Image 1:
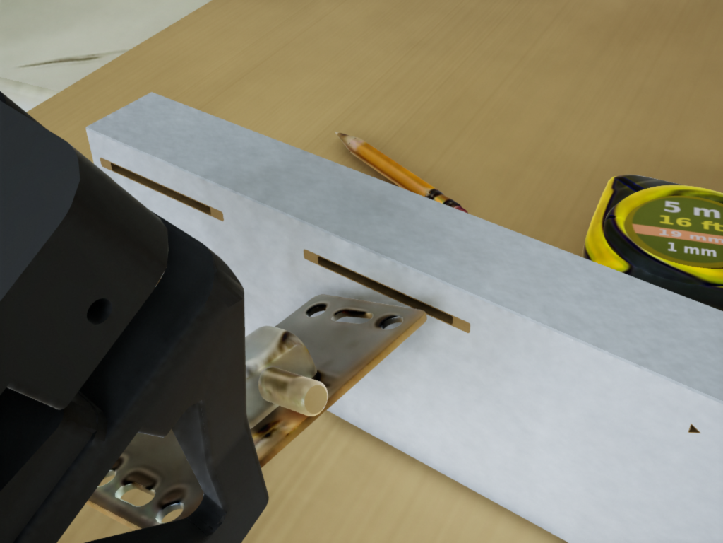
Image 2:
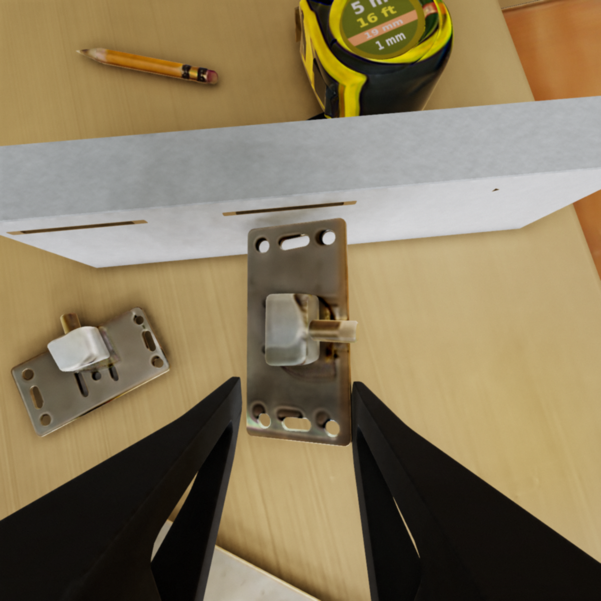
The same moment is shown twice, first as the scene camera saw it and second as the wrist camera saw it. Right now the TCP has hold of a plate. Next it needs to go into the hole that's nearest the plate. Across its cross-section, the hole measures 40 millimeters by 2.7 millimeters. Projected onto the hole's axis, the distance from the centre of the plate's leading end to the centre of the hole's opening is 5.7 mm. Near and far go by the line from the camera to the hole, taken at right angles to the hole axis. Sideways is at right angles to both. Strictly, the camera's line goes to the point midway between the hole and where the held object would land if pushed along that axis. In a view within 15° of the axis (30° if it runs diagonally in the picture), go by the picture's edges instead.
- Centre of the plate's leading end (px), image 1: (371, 303)
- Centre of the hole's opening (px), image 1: (382, 289)
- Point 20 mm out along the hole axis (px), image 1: (333, 335)
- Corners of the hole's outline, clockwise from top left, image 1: (317, 255), (453, 316), (452, 325), (318, 264)
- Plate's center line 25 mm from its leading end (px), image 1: (300, 361)
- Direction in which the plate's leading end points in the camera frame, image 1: [0.65, -0.50, 0.57]
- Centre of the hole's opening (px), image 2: (289, 208)
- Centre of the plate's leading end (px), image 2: (293, 223)
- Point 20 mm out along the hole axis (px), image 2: (295, 261)
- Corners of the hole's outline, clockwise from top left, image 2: (235, 211), (344, 202), (343, 205), (236, 214)
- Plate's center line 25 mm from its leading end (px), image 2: (294, 290)
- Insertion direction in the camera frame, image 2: [-0.10, -0.99, 0.11]
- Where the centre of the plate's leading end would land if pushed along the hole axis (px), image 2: (292, 208)
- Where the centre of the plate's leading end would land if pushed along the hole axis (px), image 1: (385, 290)
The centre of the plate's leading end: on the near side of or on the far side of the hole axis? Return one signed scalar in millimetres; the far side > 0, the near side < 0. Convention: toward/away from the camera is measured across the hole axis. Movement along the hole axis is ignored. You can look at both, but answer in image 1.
0
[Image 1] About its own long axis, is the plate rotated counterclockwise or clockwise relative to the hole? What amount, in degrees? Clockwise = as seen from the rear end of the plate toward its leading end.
23 degrees counterclockwise
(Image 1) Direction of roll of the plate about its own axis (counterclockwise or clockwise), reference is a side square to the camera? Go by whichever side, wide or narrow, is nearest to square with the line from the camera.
Clockwise
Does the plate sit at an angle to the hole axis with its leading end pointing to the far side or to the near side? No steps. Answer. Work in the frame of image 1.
Near side
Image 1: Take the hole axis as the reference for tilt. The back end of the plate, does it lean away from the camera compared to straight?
Yes
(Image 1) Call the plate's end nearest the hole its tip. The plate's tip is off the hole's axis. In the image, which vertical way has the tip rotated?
Down
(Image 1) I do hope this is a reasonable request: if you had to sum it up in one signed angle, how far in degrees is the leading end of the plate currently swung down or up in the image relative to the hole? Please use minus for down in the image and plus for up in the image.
-3°
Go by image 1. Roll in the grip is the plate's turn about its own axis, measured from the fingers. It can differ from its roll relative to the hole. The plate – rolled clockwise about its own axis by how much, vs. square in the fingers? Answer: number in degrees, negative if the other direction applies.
-22
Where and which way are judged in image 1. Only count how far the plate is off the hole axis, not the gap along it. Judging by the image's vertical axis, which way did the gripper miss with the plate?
Down
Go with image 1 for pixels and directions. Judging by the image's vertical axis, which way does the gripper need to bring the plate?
Up
